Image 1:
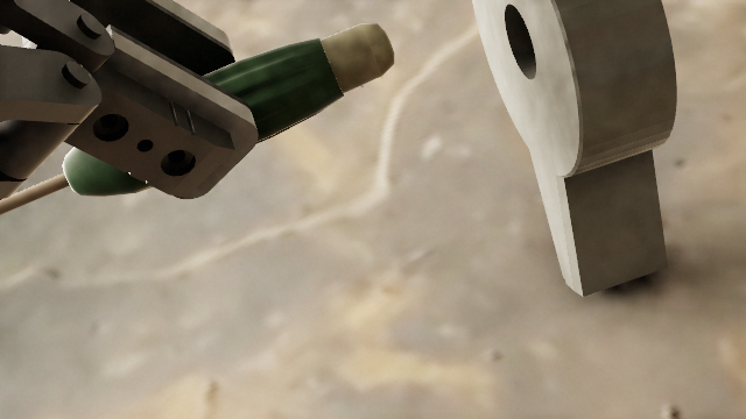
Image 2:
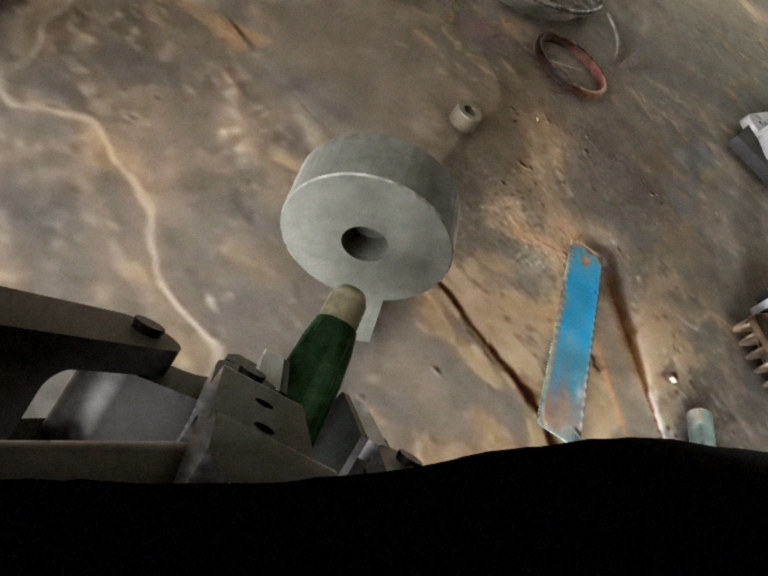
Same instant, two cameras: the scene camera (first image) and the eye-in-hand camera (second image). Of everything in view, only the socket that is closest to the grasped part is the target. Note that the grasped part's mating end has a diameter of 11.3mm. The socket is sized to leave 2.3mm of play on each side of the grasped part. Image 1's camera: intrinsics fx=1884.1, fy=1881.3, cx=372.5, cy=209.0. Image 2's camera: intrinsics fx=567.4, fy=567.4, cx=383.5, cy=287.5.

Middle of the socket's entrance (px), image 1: [520, 42]
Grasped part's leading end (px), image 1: [390, 41]
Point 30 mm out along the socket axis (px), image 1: [380, 86]
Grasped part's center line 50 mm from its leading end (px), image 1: [155, 141]
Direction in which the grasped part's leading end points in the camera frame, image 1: [0.92, -0.39, -0.03]
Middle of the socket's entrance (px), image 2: [364, 244]
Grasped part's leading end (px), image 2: [353, 290]
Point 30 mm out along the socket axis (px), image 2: [342, 317]
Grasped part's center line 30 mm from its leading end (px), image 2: [308, 383]
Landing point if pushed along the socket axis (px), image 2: [373, 226]
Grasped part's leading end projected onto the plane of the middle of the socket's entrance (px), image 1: [515, 2]
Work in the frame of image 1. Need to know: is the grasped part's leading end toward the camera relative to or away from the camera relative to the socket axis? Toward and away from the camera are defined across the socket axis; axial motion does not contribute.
Toward
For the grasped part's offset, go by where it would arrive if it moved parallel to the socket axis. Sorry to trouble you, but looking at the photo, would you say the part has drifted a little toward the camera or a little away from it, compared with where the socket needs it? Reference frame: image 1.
toward
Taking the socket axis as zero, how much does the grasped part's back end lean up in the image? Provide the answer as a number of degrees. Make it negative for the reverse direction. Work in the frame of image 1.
-5
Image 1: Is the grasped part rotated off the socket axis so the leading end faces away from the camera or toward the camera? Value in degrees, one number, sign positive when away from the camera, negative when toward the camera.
-12
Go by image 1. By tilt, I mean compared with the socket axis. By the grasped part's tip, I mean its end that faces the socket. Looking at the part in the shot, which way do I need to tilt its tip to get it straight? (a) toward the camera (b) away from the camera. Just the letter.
b
